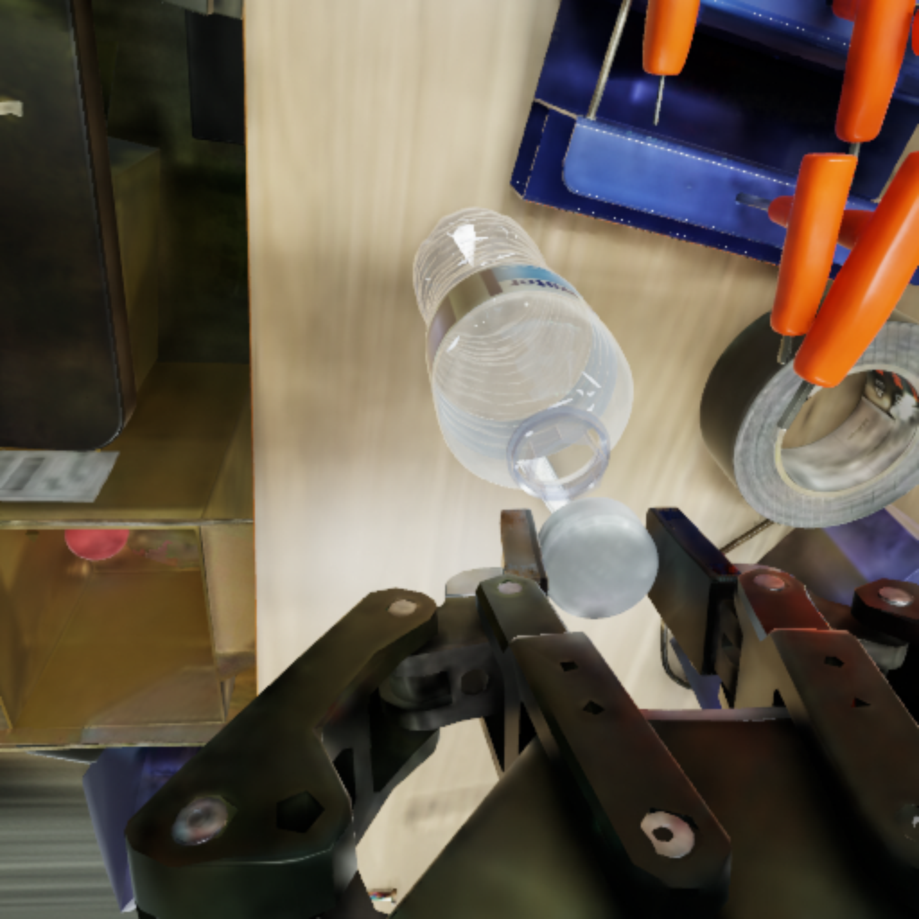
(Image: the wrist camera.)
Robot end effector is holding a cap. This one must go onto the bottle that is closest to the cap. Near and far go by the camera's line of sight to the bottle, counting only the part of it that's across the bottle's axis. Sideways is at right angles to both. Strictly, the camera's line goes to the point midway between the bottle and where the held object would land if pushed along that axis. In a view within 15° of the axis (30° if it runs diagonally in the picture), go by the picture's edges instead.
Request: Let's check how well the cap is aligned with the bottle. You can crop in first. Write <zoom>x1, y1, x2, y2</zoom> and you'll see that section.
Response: <zoom>400, 380, 690, 670</zoom>
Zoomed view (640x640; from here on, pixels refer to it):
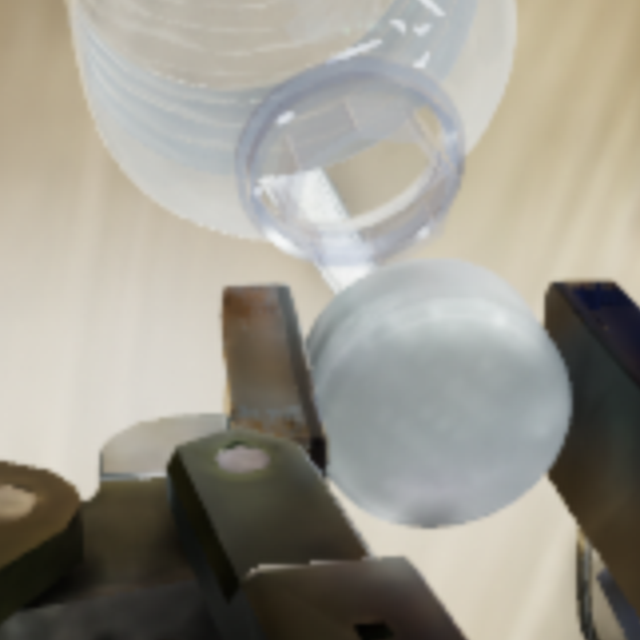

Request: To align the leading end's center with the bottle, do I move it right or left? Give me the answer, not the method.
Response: Right

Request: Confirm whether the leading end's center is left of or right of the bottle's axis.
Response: Left

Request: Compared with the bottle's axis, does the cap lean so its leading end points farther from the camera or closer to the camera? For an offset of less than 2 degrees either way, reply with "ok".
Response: Farther

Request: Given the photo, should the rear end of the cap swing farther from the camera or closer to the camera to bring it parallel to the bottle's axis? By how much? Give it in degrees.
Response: 9 degrees farther

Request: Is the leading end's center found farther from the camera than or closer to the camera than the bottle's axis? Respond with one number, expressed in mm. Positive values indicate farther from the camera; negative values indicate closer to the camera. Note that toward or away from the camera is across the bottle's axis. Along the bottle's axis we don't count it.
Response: +1.7

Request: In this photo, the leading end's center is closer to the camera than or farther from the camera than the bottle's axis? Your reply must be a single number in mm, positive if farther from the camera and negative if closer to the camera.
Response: +1.7

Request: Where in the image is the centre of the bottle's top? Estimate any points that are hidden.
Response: (370, 203)

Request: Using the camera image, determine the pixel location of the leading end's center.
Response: (420, 370)

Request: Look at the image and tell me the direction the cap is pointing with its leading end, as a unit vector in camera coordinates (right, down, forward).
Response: [-0.03, -0.40, 0.92]

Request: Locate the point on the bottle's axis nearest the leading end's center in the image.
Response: (433, 352)

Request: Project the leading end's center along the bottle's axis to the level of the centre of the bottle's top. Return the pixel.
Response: (359, 220)

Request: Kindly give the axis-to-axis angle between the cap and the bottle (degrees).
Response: 9
